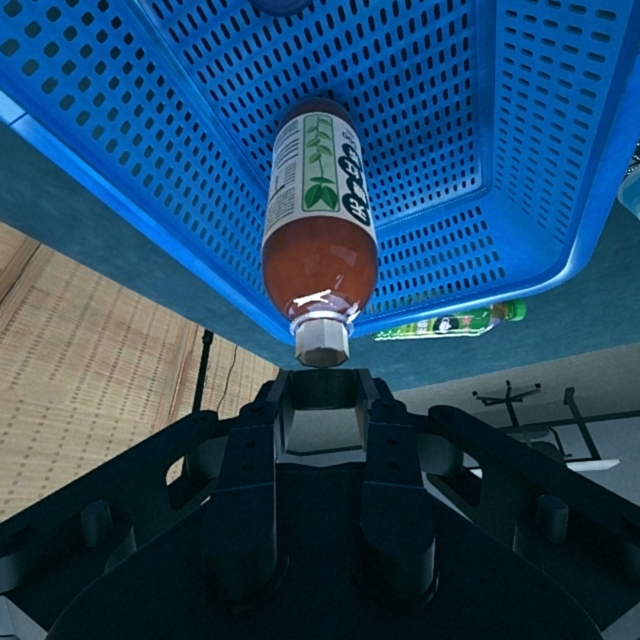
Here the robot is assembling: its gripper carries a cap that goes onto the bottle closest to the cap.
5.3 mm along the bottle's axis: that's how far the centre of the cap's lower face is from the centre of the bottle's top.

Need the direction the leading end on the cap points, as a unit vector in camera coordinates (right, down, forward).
[-0.03, -0.97, 0.25]
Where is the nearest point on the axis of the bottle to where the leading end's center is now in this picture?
(322, 368)
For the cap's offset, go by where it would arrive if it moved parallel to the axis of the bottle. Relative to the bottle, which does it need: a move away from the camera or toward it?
toward
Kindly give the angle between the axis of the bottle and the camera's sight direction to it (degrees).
65°
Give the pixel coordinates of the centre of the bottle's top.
(322, 358)
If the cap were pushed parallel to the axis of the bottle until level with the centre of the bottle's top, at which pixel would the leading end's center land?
(322, 361)
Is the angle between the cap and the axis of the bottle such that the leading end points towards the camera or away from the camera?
Towards
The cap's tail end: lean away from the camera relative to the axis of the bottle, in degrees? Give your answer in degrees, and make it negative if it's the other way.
17
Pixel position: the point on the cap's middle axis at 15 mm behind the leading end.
(324, 404)
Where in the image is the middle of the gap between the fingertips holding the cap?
(324, 393)
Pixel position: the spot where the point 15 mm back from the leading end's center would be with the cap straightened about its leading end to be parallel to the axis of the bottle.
(323, 403)
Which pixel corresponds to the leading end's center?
(323, 371)
